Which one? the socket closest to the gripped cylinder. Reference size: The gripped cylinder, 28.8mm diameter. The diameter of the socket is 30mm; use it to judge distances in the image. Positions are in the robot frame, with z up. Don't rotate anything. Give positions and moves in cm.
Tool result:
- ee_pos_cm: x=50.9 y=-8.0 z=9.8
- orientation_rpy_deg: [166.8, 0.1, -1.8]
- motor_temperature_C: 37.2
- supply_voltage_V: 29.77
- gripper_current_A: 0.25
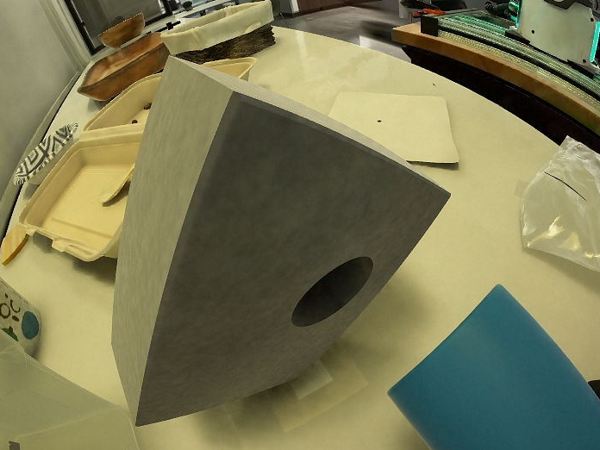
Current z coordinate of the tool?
9.8 cm
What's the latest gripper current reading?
0.25 A
